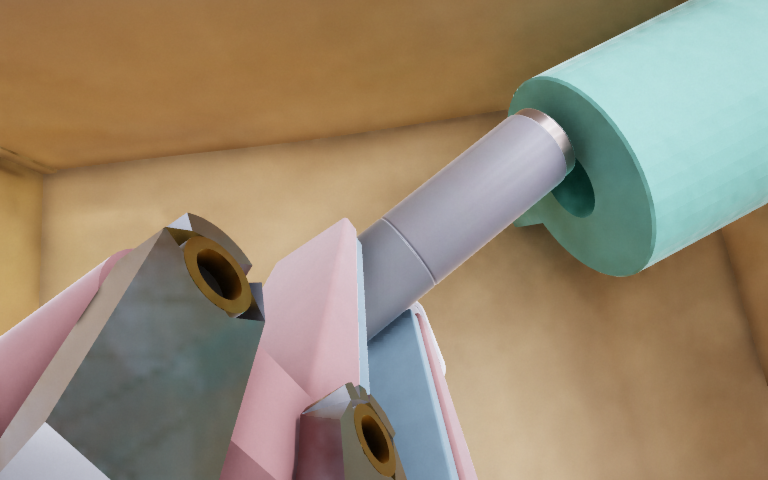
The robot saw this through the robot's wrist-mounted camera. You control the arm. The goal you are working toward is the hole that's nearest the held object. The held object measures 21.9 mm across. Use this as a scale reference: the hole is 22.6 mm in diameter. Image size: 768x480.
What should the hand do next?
Swing the held object's back end 12 degrees toward the top of the picture and 2 degrees to the far side, pivoting on its leading end. Shift the held object 12.6 mm toward the bottom of the picture and 8.7 mm to the far side. Then slide it straight in.
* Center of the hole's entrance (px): (566, 182)
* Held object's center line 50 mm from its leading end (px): (396, 260)
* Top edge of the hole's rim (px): (548, 146)
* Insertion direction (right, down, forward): [0.89, -0.45, 0.06]
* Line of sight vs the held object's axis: 61 degrees
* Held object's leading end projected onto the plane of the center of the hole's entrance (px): (559, 133)
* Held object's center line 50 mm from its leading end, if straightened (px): (374, 227)
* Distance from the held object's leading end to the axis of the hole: 15.3 mm
